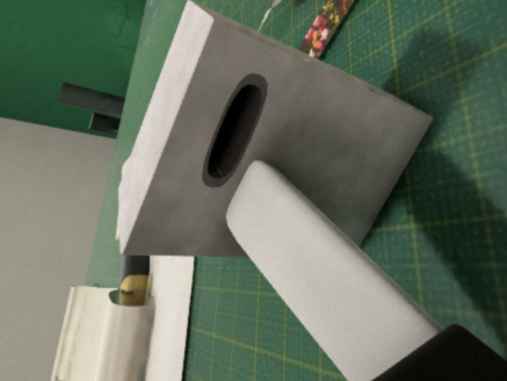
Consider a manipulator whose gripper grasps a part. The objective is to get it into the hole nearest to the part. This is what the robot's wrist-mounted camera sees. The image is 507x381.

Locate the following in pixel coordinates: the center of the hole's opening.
(234, 133)
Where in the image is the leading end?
(238, 187)
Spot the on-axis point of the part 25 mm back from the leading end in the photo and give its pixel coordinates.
(299, 253)
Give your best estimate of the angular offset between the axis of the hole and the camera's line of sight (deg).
31
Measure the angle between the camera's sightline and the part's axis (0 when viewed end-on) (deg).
58
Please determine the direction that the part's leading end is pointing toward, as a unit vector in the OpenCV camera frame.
[-0.68, -0.55, 0.48]
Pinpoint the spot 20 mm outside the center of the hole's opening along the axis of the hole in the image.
(261, 174)
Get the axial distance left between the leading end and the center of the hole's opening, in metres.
0.0008
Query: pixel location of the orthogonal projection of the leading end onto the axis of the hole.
(235, 134)
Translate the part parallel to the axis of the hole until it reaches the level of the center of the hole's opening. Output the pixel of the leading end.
(238, 185)
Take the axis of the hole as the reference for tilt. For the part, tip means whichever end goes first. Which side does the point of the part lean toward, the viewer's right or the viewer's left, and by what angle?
The viewer's left, 11°
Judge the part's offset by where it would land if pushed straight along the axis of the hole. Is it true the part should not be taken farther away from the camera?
Yes
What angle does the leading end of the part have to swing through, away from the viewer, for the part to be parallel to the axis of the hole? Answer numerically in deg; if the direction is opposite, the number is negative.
19
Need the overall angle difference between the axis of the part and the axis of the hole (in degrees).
22
